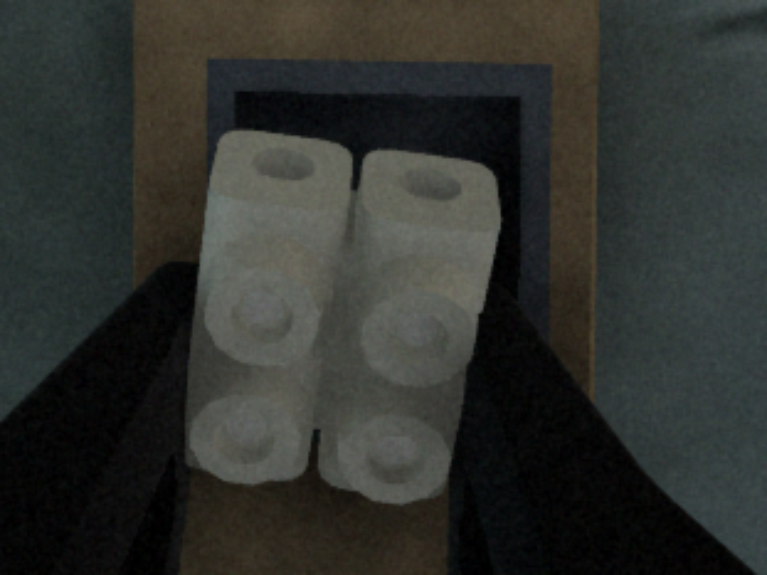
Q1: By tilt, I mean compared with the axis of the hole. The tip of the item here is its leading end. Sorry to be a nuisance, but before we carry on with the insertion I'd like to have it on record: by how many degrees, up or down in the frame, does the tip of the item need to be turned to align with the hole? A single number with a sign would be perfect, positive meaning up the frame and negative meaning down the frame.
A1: -20°
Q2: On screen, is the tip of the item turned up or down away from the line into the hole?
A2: up
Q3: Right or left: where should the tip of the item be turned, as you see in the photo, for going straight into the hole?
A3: right
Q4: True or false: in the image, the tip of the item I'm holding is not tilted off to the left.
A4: False
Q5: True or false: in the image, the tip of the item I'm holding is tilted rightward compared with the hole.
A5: False
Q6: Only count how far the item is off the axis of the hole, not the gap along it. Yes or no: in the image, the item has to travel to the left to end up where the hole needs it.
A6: No
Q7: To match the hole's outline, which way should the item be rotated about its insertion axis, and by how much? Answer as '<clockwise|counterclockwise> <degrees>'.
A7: counterclockwise 10
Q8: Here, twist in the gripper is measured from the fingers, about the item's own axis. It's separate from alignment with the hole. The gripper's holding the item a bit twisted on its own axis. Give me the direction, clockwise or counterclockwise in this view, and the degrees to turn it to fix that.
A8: Counterclockwise, 5°
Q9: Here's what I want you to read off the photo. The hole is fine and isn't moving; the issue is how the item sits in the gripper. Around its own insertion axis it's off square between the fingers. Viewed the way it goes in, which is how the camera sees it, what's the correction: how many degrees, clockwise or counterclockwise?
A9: 5 degrees counterclockwise
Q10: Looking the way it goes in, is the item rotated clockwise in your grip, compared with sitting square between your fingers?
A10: Yes
